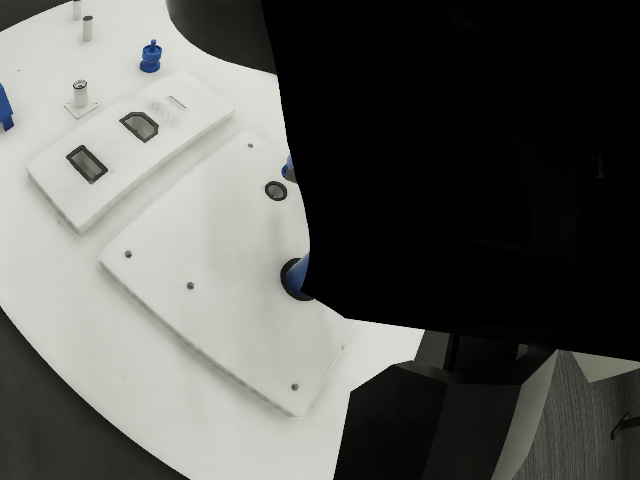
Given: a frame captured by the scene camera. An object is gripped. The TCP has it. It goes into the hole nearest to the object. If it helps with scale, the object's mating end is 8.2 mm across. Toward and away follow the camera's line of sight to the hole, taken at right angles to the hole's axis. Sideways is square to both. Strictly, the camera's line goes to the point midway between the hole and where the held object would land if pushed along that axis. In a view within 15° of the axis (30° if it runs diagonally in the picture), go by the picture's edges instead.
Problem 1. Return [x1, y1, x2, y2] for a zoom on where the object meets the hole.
[240, 130, 340, 230]
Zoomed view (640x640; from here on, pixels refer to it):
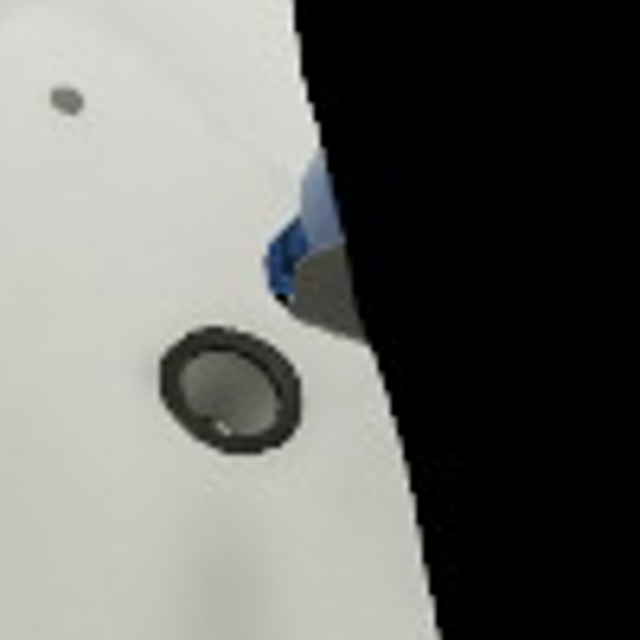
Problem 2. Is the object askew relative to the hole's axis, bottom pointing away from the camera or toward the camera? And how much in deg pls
26 degrees away
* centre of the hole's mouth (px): (232, 390)
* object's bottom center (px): (314, 271)
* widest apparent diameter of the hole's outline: 106 px
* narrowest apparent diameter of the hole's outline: 82 px
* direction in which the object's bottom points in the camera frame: [-0.34, 0.00, 0.94]
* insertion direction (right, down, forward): [-0.44, 0.43, 0.79]
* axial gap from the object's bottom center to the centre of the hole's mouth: 18 mm
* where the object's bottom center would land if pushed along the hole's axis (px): (234, 396)
